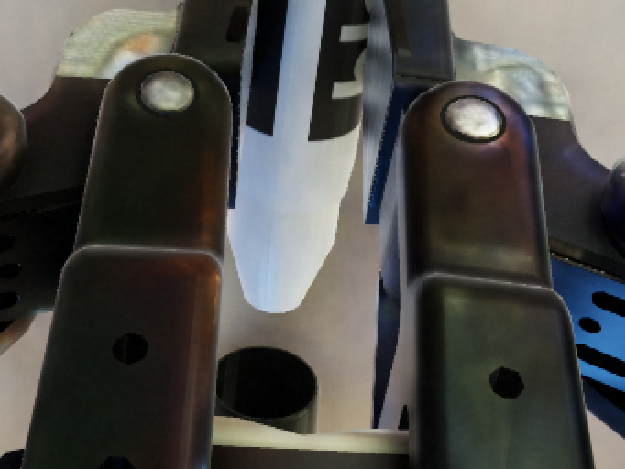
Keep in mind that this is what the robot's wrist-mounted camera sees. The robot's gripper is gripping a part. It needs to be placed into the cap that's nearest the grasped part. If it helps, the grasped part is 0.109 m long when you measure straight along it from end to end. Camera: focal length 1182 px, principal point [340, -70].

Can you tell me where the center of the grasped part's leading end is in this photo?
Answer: [273, 293]
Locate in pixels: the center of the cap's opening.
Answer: [264, 381]
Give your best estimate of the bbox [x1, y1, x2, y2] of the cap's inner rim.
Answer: [212, 347, 315, 419]
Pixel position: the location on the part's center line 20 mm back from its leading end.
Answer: [289, 166]
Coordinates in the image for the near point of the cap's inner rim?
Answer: [260, 418]
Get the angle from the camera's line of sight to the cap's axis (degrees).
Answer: 50
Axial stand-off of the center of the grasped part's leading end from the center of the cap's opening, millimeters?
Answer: 15.9 mm
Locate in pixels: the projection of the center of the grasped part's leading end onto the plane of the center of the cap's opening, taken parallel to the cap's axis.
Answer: [262, 389]
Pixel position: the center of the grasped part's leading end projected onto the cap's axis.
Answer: [275, 287]
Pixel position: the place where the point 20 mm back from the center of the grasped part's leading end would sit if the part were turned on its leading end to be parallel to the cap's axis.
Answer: [288, 165]
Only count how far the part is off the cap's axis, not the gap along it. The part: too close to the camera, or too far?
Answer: Too close
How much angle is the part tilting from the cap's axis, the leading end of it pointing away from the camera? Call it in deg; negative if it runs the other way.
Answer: 1
